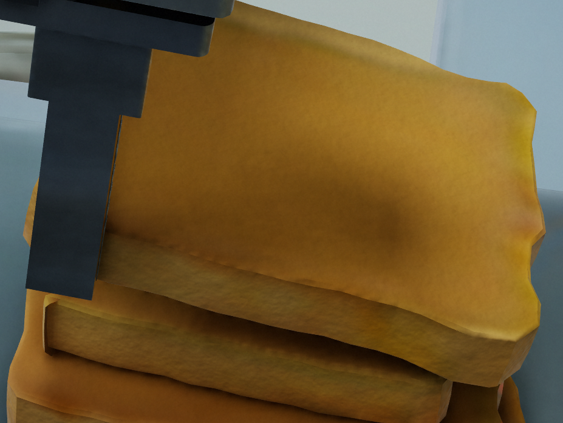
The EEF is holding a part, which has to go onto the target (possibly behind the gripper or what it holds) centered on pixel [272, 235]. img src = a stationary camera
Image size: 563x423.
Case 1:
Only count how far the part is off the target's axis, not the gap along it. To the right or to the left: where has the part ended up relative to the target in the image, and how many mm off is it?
To the right, 4 mm

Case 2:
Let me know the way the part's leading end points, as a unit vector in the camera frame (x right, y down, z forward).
[-0.25, 0.74, 0.63]

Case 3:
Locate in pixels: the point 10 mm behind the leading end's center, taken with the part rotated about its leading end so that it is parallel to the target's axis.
(300, 158)

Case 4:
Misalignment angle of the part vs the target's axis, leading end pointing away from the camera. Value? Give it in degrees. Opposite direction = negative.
0

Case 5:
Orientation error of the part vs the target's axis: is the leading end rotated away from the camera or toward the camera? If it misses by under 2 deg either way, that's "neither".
neither

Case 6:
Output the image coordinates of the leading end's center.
(296, 198)

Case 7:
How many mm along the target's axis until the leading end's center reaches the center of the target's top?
11 mm

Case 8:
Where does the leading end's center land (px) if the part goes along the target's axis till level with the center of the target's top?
(291, 241)

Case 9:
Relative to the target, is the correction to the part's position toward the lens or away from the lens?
Away from the lens

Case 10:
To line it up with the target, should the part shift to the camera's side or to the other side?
the other side

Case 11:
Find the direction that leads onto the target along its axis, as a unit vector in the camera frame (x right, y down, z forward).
[-0.09, 0.77, 0.64]

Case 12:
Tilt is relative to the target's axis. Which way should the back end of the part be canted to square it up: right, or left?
It should be canted left.

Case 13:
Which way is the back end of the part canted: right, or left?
It's canted right.

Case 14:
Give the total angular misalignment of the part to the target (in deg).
9 deg
